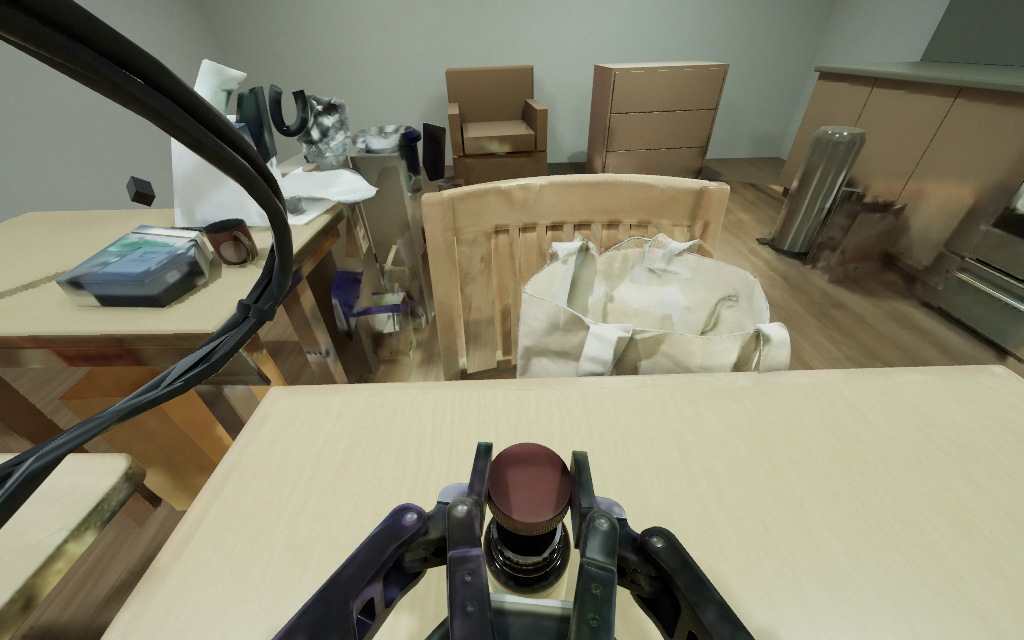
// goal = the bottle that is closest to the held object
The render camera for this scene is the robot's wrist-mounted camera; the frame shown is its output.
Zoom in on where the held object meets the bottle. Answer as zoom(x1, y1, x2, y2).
zoom(420, 400, 620, 600)
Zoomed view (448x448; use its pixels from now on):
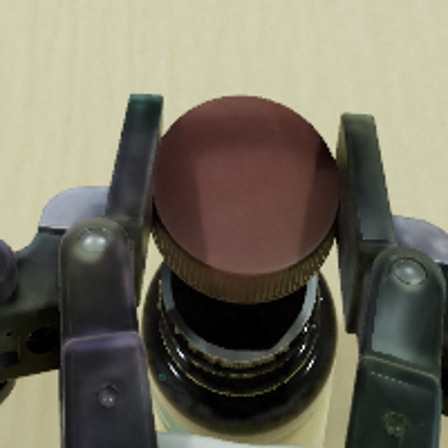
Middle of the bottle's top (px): [238, 273]
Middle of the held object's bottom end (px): [242, 202]
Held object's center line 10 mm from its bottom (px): [245, 178]
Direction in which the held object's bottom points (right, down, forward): [-0.04, 0.79, 0.61]
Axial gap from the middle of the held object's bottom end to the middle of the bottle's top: 17.1 mm
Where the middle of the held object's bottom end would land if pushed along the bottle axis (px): [242, 242]
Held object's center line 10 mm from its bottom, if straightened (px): [242, 177]
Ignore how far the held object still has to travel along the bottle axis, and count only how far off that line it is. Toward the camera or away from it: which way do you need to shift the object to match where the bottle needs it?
Toward
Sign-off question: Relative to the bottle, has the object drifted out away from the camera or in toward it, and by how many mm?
Out away from the camera, 7.1 mm
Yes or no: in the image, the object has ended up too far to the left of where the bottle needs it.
No
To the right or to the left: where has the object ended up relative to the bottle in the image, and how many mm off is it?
To the right, 1.0 mm
